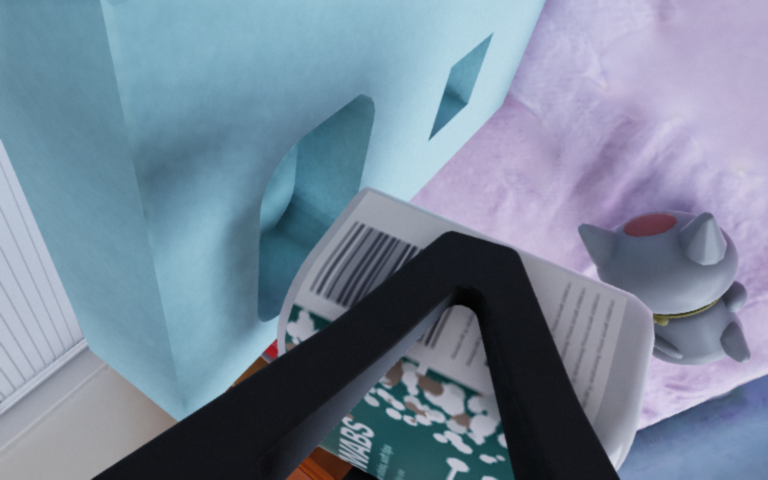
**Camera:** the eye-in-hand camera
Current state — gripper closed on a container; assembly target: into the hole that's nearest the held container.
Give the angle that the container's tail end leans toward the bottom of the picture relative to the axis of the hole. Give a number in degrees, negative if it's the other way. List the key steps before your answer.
Leading end at (328, 315)
30 mm back along its center line: (447, 371)
If it were straight, that would be at (437, 390)
The difference has a component of 21.3 px toward the top of the picture
At about 4.58 px/mm, that's 21.3 / 4.58 = 4.7 mm
Its tail end leans asin(4.7 / 30) = 9° that way, so its leading end points toward the bottom of the picture
=> -9
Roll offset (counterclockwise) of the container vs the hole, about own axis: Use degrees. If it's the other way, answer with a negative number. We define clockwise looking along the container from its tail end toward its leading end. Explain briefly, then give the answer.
Across its leading end, its midline runs from (280, 385) to (368, 257)
Matched to the hole, that would run from (280, 384) to (368, 258)
So it's rolled about 1° counterclockwise
=> 1
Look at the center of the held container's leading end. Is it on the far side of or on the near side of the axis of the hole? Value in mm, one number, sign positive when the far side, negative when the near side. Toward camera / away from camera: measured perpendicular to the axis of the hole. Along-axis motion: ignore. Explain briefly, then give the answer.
Leading end at (328, 315), hole at (314, 218)
Gap along the axis ≈ 18.2 mm
Pushed straight in, it lands at (268, 273)
Its miss has a component of 6.6 px to the near side
Scale that way ≈ 1.47 px/mm
Offset = 6.6 / 1.47 = 4.5 mm
=> -4.5
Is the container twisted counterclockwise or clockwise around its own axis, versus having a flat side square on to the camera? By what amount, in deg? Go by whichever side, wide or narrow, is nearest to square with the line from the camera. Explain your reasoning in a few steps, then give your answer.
Across its leading end, its midline runs from (280, 385) to (368, 257)
Square to the camera, that would run from (289, 396) to (366, 237)
So it's rolled about 31° clockwise
=> Clockwise, 31°
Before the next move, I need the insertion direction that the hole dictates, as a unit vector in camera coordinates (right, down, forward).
[-0.82, -0.52, 0.24]
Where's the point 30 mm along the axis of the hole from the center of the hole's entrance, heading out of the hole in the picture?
(414, 282)
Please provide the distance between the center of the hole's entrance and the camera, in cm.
14.6 cm
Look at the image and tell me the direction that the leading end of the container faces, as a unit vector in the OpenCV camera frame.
[-0.89, -0.39, 0.23]
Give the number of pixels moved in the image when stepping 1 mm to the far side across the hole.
1.4
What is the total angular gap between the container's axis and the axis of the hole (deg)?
9°
